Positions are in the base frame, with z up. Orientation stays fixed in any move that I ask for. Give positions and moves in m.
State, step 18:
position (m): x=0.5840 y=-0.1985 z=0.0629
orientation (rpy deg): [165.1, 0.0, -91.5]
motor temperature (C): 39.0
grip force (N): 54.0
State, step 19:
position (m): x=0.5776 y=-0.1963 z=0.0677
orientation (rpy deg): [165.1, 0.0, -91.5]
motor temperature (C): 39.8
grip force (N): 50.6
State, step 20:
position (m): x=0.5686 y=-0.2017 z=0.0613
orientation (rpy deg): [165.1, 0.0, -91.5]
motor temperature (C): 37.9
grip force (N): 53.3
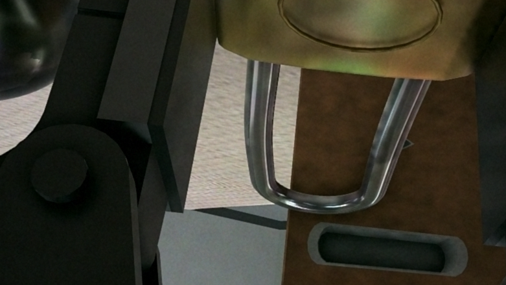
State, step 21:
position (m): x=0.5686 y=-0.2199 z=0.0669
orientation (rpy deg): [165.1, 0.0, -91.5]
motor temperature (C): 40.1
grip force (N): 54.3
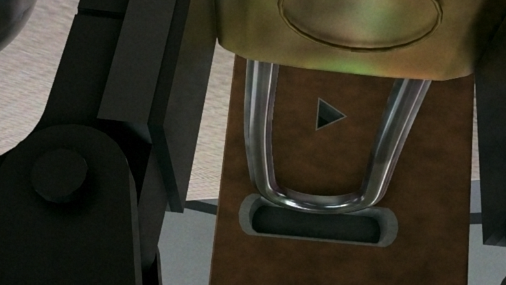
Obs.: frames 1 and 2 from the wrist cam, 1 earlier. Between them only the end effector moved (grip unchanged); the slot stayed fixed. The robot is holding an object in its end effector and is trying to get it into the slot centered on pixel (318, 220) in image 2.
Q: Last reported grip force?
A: 54.3 N

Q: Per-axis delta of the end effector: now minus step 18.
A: x=-0.0154 y=-0.0214 z=0.0040
